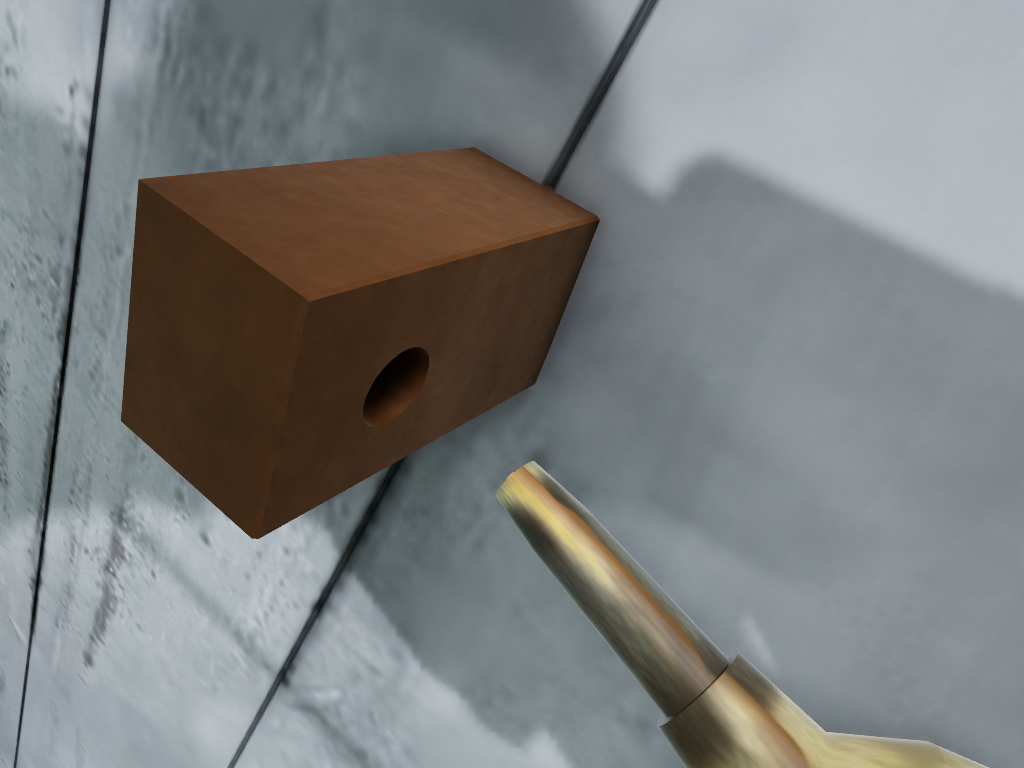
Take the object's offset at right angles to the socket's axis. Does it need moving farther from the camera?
No.

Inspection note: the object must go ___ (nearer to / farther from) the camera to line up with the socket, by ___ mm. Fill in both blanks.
Nearer to, 7 mm

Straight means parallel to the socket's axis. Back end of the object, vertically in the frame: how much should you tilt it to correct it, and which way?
13°, up
